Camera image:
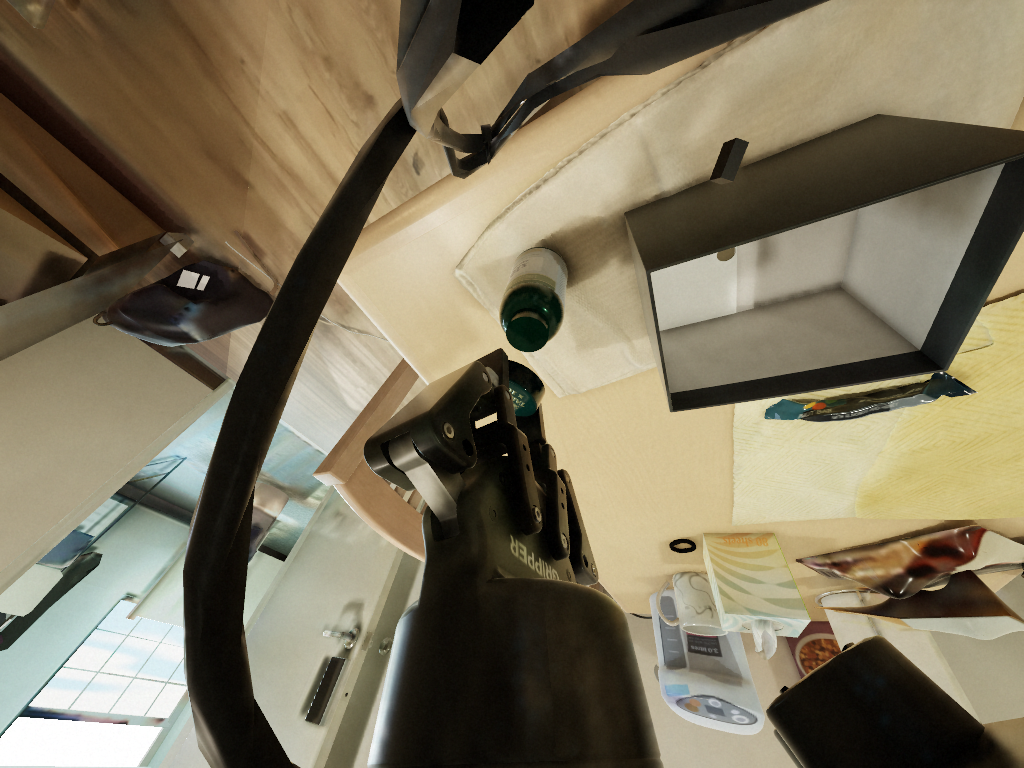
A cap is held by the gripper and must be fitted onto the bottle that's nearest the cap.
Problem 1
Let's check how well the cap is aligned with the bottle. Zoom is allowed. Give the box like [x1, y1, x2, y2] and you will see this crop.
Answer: [450, 290, 600, 440]
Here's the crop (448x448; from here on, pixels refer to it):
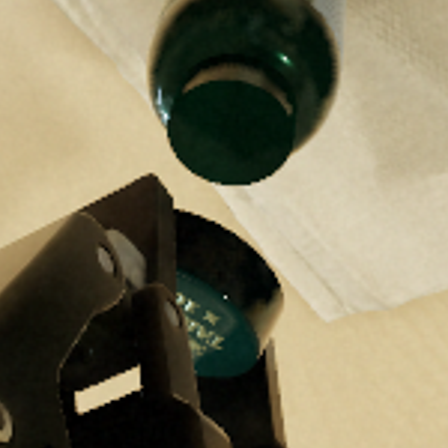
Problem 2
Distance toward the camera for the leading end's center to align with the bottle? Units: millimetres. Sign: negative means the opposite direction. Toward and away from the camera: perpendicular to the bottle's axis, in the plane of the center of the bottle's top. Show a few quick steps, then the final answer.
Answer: Leading end at (198, 271), bottle at (229, 135)
Gap along the axis ≈ 39.6 mm
Pushed straight on, it lands at (221, 161)
Its miss has a component of 27.4 px away from the camera
Scale that way ≈ 3.39 px/mm
Offset = 27.4 / 3.39 = 8.1 mm
=> 8.1
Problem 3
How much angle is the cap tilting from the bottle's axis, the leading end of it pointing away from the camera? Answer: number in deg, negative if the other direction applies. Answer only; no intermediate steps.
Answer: -13
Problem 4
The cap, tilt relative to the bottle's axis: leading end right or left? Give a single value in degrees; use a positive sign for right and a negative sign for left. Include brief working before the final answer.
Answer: Leading end at (198, 271)
10 mm back along its center line: (178, 307)
If it were straight, that would be at (191, 304)
The difference has a component of 12.8 px left
At about 4.83 px/mm, that's 12.8 / 4.83 = 2.7 mm
Its back end leans asin(2.7 / 10) = 16° that way, so its leading end points right
=> 16
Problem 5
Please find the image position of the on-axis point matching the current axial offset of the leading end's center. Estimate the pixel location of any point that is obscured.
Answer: (207, 245)
